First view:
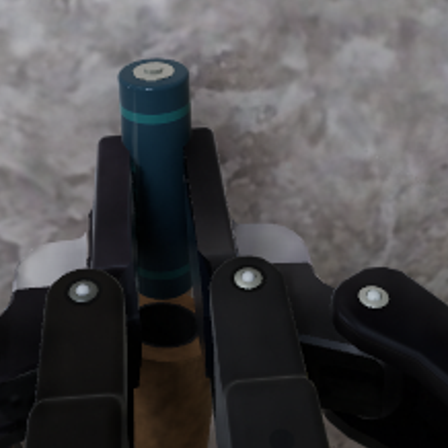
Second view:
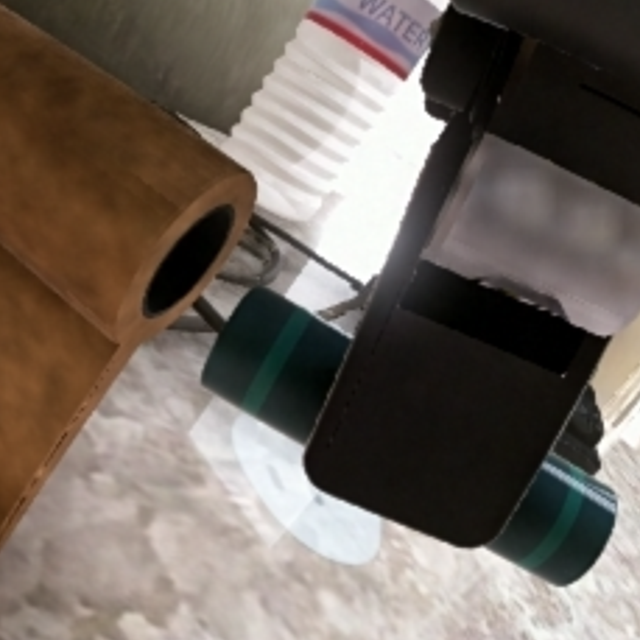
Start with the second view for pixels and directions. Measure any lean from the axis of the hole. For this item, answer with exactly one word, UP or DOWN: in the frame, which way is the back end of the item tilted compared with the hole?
UP

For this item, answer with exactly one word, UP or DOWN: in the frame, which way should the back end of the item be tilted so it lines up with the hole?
DOWN

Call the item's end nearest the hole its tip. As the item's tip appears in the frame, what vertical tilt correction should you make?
Tip tilted up

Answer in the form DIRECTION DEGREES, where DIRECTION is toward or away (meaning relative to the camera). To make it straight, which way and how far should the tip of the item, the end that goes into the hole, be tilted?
away 4.5

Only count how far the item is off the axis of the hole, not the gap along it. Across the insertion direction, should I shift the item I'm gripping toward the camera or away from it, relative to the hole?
I should shift it toward the camera.

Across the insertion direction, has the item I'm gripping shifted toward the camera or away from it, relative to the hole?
It has shifted away from the camera.

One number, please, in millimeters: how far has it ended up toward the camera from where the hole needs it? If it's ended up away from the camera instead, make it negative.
-2 mm

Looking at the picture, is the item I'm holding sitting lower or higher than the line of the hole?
lower

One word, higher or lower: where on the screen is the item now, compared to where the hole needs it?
lower
